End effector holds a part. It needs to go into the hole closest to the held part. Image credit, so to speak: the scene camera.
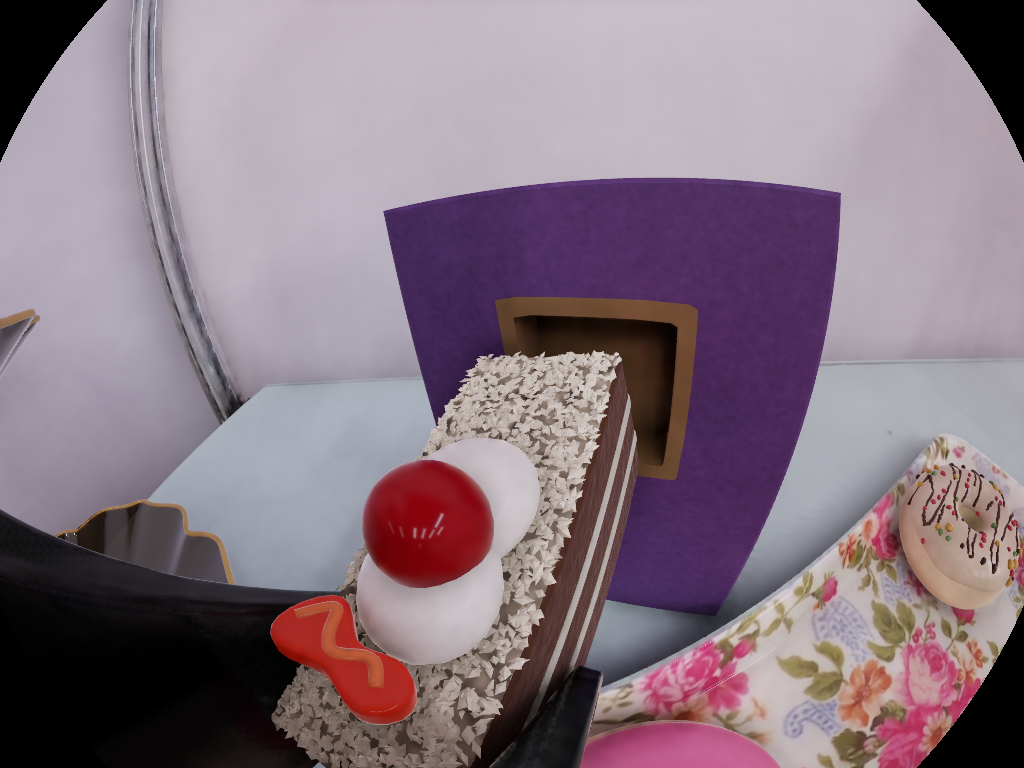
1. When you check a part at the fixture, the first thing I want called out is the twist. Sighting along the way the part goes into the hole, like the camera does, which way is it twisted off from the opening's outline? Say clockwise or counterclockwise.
counterclockwise

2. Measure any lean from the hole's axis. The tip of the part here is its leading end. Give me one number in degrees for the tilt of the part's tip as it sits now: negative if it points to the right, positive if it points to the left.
+5°

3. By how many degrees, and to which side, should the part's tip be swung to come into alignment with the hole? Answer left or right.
5 degrees, right

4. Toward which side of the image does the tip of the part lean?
Left

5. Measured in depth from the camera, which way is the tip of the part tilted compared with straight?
Toward the camera

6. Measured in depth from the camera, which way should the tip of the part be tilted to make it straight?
Away from the camera

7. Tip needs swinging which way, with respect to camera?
Away from the camera.

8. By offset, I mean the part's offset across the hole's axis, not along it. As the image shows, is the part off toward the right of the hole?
No

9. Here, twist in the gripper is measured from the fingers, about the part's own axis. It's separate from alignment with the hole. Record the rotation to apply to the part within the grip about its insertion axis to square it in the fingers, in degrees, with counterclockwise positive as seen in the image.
-5°

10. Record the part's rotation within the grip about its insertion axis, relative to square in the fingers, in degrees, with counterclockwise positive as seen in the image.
+5°

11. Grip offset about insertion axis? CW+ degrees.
-5°

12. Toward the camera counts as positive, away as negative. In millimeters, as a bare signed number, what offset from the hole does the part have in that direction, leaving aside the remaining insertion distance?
-2.1

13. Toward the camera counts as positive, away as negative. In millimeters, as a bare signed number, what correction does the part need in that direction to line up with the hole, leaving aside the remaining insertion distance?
2.1

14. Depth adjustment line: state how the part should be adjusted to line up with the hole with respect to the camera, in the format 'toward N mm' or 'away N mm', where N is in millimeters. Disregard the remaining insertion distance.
toward 2.1 mm
